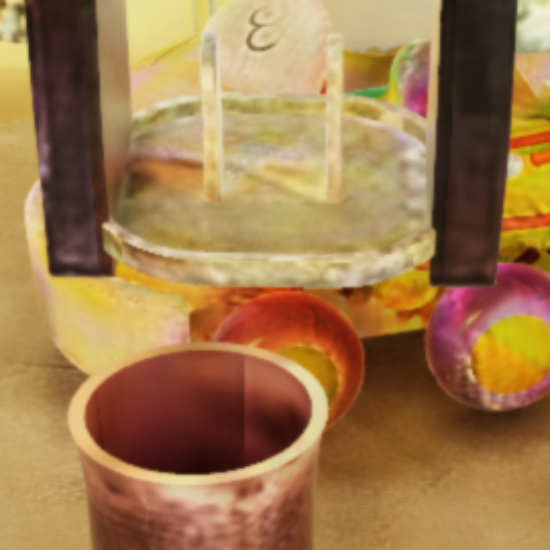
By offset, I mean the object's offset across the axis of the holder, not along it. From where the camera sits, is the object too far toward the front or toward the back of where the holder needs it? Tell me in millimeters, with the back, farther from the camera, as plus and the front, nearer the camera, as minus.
-2.7 mm

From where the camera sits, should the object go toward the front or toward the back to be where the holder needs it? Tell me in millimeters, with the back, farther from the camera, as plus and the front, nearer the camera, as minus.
+2.7 mm

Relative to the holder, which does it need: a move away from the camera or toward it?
away

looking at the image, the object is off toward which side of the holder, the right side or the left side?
the right side

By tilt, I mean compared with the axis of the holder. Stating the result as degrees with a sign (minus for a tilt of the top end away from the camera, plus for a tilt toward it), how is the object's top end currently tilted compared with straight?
+5°

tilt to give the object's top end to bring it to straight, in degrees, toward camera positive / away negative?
-5°
